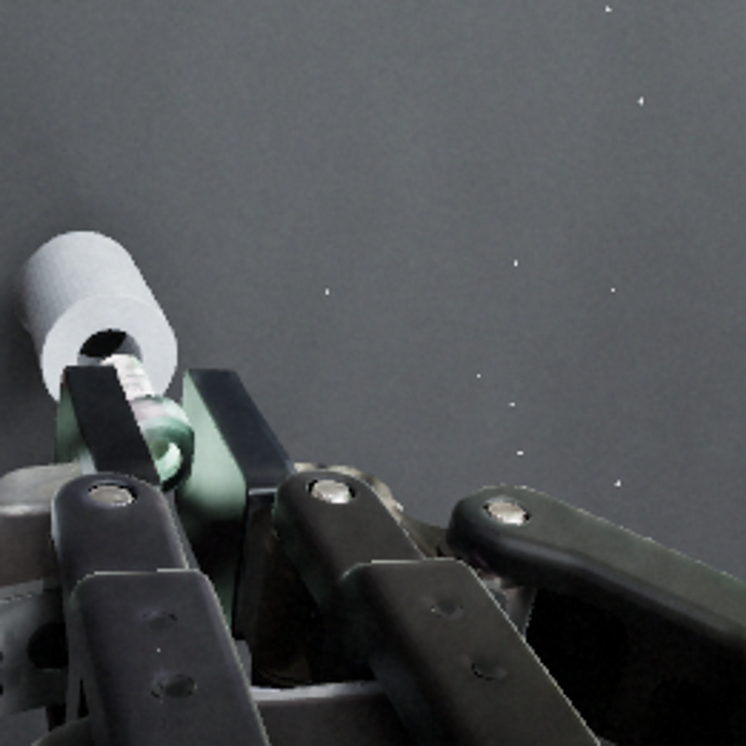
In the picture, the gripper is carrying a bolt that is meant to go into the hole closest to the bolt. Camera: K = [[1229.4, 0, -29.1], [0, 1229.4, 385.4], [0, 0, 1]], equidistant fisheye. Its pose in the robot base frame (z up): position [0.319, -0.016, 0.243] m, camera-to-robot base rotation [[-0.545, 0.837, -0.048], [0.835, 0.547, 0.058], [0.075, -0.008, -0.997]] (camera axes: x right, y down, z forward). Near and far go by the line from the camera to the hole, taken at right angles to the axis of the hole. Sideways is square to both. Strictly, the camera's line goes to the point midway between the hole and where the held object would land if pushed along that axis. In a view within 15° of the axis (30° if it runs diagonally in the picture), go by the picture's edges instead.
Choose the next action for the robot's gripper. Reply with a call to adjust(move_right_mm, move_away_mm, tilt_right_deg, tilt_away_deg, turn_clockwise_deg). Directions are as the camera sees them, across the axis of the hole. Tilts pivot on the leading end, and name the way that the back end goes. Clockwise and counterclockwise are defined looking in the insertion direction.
adjust(-0.3, 2.5, -1, -6, 0)
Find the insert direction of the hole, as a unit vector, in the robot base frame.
[-0.34, -0.20, -0.92]
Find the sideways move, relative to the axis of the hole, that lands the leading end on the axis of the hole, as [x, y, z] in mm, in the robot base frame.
[1.4, 1.8, -0.9]
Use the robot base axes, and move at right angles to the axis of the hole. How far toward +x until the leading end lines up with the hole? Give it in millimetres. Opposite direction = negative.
+1.4
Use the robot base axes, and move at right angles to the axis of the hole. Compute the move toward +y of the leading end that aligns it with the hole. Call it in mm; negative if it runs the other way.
+1.8
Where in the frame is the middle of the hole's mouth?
(109, 360)
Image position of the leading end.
(118, 377)
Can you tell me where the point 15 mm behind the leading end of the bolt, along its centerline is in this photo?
(142, 427)
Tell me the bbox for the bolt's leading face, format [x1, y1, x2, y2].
[93, 354, 143, 399]
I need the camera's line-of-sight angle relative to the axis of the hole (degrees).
23.5
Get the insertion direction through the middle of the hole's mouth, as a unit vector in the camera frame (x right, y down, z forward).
[-0.05, -0.39, 0.92]
